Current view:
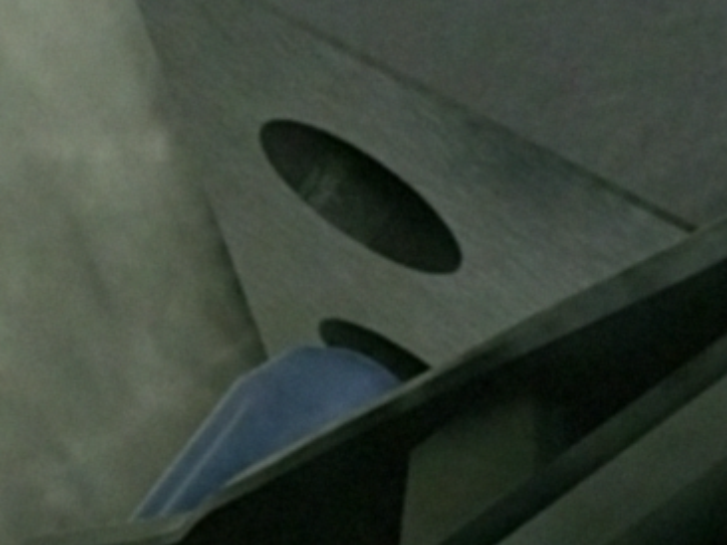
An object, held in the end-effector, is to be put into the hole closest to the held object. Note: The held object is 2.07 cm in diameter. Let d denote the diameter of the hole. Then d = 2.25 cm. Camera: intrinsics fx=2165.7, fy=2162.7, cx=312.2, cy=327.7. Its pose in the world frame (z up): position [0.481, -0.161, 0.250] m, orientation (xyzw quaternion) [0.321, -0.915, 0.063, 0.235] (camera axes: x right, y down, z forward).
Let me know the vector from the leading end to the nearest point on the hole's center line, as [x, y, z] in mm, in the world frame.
[9.9, 0.0, -5.5]

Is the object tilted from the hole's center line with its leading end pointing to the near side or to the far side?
far side

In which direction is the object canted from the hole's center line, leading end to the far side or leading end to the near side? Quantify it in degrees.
2° to the far side

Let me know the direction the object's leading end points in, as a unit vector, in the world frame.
[-0.05, -1.00, -0.02]

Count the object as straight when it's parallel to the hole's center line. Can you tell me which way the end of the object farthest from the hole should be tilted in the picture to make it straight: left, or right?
Right

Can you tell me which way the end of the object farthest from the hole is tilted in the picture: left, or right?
Left

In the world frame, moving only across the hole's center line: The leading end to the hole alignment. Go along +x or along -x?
+x

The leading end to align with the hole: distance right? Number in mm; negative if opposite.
-11.3

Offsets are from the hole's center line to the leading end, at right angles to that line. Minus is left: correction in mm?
-11.3 mm
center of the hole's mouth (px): (359, 198)
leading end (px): (378, 385)
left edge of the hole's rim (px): (259, 128)
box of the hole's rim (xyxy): [259, 118, 462, 274]
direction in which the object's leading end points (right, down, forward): [0.58, -0.76, 0.30]
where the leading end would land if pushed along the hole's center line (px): (461, 266)
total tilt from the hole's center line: 3°
